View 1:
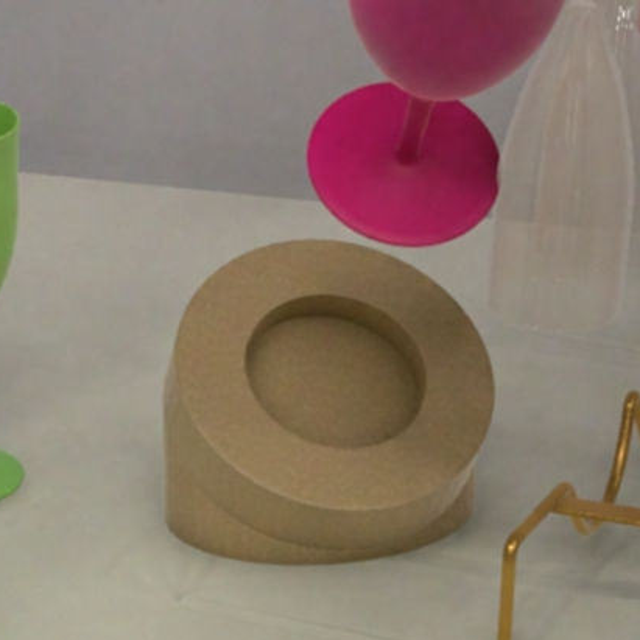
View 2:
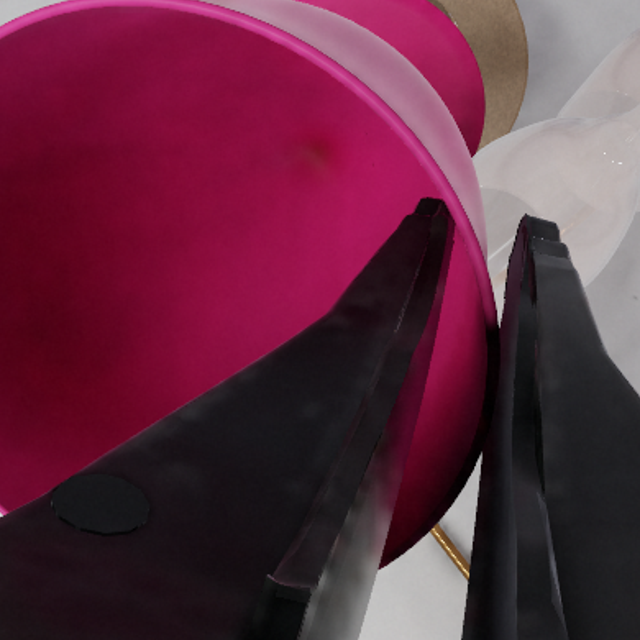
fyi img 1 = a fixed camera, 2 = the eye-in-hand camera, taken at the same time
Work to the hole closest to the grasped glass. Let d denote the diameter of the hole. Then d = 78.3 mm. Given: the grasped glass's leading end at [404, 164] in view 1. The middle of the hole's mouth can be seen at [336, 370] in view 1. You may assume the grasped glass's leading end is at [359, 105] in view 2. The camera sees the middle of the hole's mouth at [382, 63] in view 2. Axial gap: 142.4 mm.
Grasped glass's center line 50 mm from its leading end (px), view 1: [423, 90]
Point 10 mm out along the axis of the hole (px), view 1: [340, 357]
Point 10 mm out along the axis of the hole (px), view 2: [381, 65]
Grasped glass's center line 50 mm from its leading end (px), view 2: [327, 140]
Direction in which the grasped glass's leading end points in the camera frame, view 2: [0.14, -0.18, 0.97]
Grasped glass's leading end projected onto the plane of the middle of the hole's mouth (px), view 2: [378, 61]
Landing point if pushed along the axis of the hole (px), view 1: [331, 370]
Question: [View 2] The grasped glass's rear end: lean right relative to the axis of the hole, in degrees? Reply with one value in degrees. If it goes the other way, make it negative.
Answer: -6
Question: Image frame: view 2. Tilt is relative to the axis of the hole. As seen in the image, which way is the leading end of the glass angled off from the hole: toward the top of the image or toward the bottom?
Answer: top
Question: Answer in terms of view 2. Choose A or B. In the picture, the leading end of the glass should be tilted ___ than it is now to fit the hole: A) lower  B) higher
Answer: A
